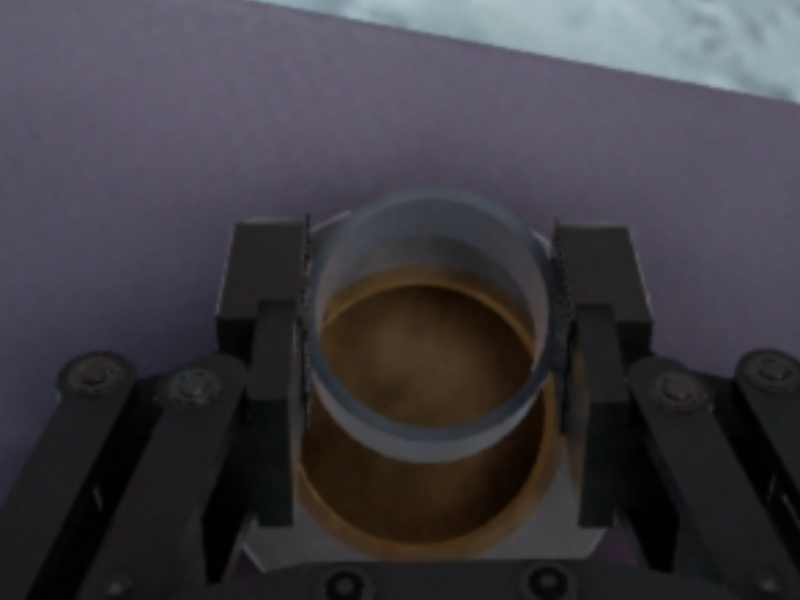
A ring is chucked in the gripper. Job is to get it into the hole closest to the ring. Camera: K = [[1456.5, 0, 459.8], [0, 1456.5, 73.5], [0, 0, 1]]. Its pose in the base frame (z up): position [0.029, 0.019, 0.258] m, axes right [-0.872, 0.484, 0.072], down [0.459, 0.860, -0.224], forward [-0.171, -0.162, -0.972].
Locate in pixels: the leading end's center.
(428, 339)

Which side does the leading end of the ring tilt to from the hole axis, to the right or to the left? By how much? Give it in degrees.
right, 1 degree

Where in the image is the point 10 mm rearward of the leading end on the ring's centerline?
(431, 318)

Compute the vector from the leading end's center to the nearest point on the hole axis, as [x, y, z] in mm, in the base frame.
[4.6, 7.4, 0.0]

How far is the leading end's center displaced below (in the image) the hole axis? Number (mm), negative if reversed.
-8.7

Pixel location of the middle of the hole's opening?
(422, 412)

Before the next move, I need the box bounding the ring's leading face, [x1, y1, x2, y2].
[306, 223, 548, 463]

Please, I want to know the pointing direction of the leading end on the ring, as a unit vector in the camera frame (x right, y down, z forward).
[-0.05, 0.40, 0.91]

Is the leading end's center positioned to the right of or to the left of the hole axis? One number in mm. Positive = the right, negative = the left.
0.5

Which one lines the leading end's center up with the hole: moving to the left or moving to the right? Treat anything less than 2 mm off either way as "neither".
neither

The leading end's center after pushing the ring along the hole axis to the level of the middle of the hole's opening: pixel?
(426, 341)

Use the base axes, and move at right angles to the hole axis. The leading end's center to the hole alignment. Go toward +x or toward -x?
+x

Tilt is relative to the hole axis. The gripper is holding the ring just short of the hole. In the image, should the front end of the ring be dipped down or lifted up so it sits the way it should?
up

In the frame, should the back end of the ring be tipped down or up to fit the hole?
down

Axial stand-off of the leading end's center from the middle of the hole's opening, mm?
Hard to tell when looking along the axis: roughly 0 to 16 mm. A look from the side would settle it.

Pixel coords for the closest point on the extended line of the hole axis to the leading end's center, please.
(424, 412)

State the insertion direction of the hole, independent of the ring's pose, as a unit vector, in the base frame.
[0.00, 0.00, -1.00]

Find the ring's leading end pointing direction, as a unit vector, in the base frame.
[0.08, 0.17, -0.98]
